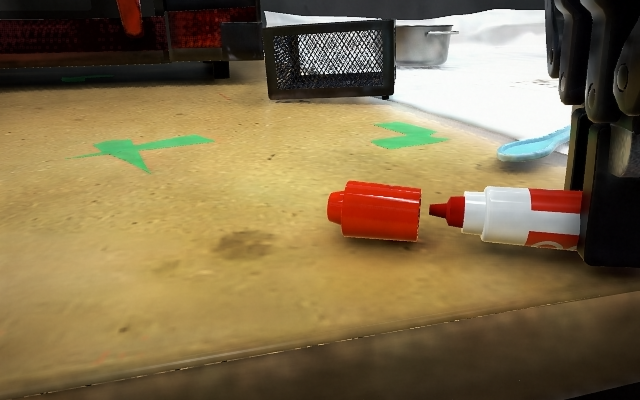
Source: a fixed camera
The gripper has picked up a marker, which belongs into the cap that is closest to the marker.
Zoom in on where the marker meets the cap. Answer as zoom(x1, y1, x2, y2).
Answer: zoom(360, 110, 540, 290)
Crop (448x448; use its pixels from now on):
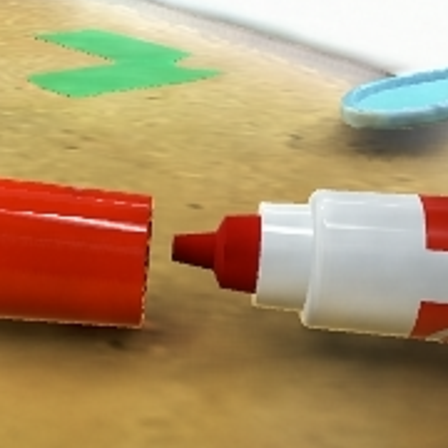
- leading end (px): (172, 247)
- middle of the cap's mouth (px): (147, 261)
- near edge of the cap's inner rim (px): (146, 262)
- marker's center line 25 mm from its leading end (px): (389, 264)
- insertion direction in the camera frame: [-0.97, -0.09, 0.23]
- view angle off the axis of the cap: 88.9°
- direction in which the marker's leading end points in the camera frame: [-0.97, -0.07, 0.23]
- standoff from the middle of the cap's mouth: 2.8 mm
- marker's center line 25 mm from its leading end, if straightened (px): (389, 267)
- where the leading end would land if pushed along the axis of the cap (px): (148, 245)
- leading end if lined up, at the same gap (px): (171, 263)

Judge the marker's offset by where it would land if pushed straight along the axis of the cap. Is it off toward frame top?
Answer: Yes

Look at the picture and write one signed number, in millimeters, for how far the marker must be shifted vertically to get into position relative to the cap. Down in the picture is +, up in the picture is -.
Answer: +2.0 mm

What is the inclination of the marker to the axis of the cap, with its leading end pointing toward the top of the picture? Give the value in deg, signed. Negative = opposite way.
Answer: -0.8

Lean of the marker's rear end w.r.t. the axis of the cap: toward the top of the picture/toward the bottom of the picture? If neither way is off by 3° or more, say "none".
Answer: none
